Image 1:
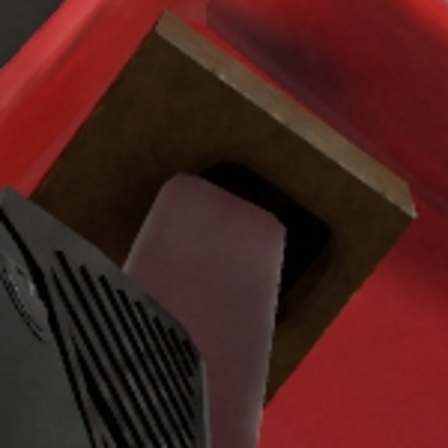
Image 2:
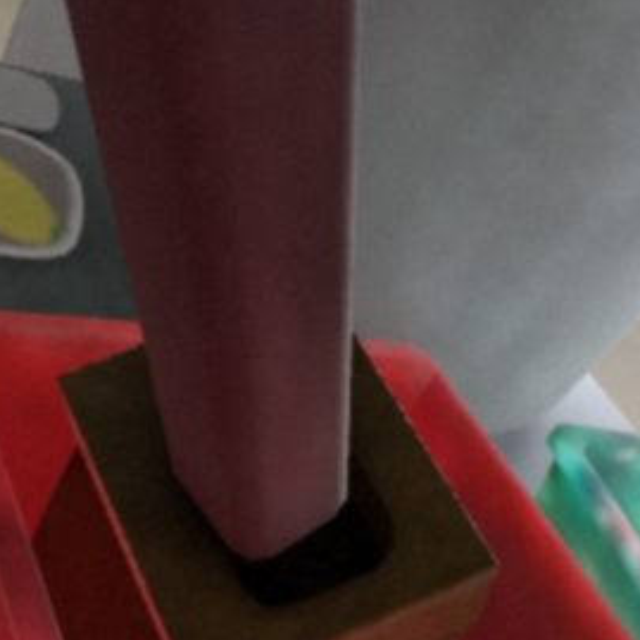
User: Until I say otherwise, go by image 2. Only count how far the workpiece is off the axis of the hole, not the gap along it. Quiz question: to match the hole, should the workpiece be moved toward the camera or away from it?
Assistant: Toward it
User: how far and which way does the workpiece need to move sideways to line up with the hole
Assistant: 4.1 mm right
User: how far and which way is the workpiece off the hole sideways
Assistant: 4.1 mm left
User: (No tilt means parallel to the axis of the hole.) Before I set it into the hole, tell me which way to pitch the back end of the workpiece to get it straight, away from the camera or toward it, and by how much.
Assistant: Toward the camera by 2°
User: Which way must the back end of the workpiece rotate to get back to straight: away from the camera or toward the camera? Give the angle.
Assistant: Toward the camera, 2°
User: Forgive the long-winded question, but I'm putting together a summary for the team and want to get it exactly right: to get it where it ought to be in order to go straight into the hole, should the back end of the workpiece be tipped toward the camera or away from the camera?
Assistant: Toward
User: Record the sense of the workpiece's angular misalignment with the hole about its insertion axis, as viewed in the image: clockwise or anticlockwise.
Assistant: anticlockwise
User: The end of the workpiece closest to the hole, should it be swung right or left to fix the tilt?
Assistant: It should be swung left.
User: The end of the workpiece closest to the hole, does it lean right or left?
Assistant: It leans right.
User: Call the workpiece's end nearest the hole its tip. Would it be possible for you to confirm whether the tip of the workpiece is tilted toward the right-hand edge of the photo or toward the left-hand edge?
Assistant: It is tilted toward the right-hand edge.
